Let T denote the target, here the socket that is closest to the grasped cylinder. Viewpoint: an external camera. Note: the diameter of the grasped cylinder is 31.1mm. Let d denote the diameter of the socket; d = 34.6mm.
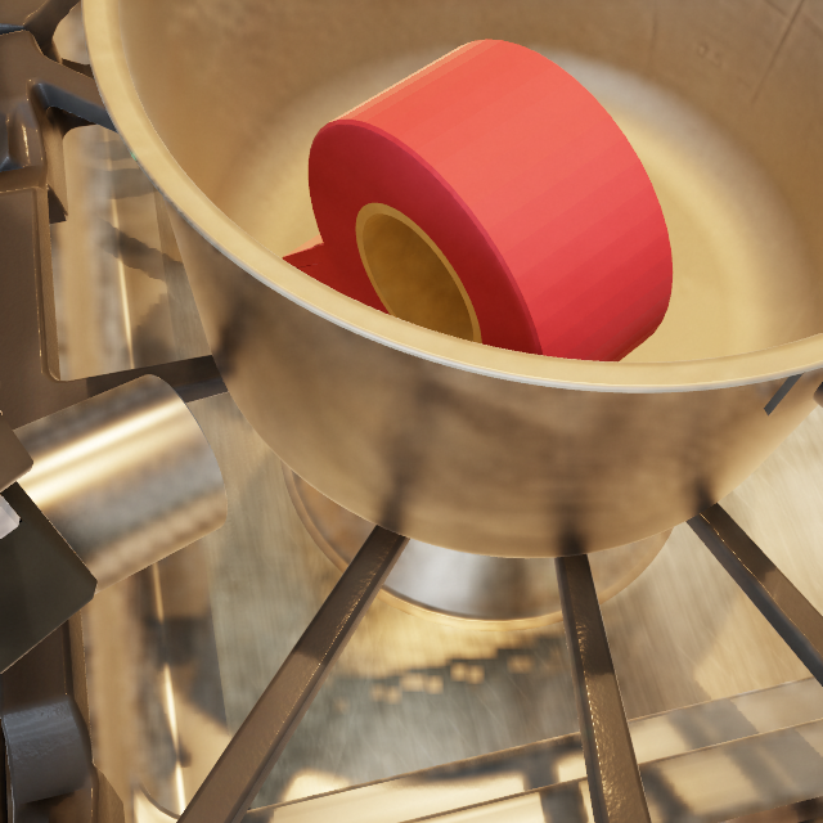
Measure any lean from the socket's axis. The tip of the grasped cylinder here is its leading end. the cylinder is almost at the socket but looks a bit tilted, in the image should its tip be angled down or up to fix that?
its tip should be angled up.
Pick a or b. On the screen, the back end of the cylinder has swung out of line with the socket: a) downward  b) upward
b
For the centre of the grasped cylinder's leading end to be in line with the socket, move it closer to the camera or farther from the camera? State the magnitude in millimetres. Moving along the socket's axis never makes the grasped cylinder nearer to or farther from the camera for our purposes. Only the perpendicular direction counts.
0.0 mm
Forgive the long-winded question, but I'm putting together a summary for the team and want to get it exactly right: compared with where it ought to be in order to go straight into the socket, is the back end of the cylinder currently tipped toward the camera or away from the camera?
Toward
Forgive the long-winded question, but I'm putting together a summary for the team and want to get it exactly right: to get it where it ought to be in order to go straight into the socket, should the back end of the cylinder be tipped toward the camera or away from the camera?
Away
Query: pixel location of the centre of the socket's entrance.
(416, 289)
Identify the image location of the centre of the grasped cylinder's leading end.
(181, 452)
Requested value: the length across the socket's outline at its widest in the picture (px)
171 px
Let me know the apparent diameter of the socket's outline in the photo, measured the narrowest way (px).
68 px
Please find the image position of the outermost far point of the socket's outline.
(390, 307)
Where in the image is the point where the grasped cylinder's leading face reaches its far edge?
(159, 464)
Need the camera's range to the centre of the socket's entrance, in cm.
19.8 cm
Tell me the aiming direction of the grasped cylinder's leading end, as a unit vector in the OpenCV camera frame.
[0.76, -0.40, 0.52]
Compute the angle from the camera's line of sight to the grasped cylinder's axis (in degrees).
71.9°
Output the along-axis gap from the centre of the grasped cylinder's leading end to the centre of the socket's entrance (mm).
57.0 mm
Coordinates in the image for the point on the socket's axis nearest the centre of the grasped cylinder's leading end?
(180, 449)
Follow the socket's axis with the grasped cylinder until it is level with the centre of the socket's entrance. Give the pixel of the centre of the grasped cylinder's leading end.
(417, 292)
